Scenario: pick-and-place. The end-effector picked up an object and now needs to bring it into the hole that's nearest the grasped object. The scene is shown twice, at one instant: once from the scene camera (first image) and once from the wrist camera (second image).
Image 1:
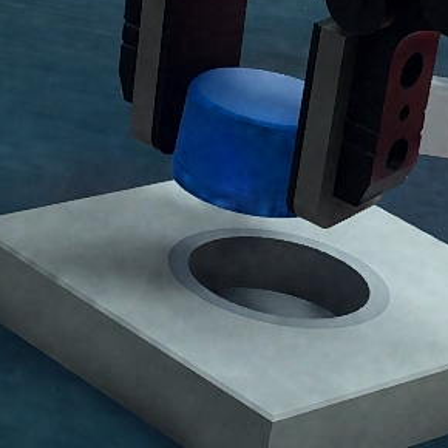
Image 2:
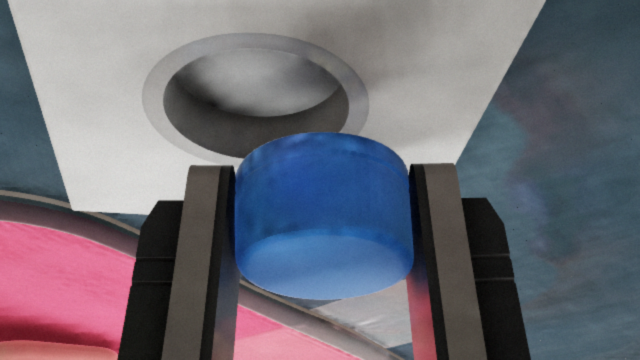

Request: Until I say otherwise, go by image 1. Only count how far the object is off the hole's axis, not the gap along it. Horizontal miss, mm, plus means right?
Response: -7.8 mm
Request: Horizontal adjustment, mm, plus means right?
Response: 7.8 mm
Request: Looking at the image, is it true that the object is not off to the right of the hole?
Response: Yes
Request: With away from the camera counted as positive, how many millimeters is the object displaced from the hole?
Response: 8.9 mm
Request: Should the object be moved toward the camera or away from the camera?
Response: toward the camera
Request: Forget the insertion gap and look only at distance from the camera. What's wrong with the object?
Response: Too far from the camera.
